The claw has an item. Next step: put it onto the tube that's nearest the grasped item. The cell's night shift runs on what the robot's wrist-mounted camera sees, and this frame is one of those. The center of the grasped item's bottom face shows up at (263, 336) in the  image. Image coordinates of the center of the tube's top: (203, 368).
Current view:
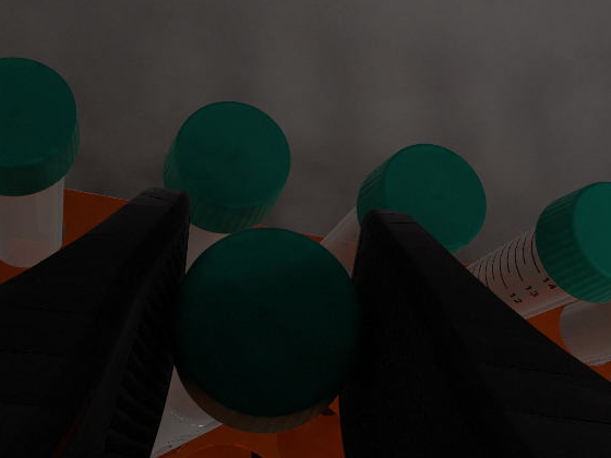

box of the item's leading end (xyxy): [171, 248, 353, 433]
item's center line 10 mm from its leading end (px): (267, 318)
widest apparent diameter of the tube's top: 115 px
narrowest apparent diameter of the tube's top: 110 px
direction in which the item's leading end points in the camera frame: [-0.04, 0.42, 0.91]
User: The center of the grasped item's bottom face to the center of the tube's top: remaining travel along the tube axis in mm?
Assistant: Hard to tell when looking along the axis: roughly 18 to 30 mm. A look from the side would settle it.
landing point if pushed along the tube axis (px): (220, 371)
